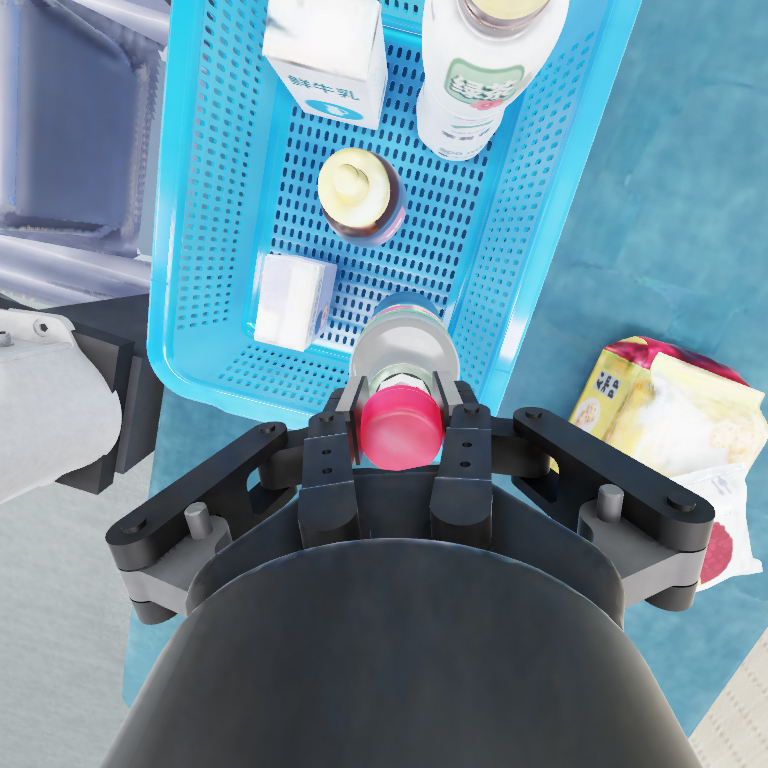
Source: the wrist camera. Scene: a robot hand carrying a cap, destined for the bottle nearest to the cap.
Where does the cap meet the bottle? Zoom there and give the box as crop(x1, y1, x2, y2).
crop(320, 380, 440, 500)
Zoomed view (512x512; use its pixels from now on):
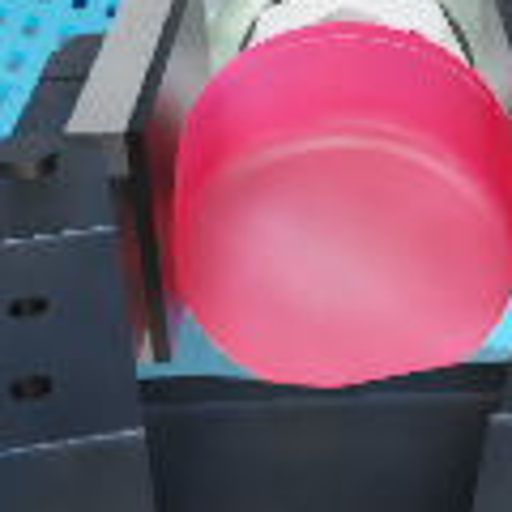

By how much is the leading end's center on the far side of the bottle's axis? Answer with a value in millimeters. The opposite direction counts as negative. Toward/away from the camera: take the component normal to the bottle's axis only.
-0.2

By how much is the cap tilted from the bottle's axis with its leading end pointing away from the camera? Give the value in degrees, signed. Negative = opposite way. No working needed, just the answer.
-10
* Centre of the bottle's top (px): (353, 133)
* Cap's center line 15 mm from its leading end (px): (346, 264)
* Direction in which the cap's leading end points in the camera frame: [0.03, -0.46, 0.89]
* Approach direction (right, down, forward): [0.05, -0.29, 0.96]
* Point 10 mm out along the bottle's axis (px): (351, 171)
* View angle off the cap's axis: 32°
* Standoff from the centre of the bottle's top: 10.2 mm
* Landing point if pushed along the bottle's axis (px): (348, 130)
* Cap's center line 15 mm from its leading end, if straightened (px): (343, 235)
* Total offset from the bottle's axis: 0.6 mm
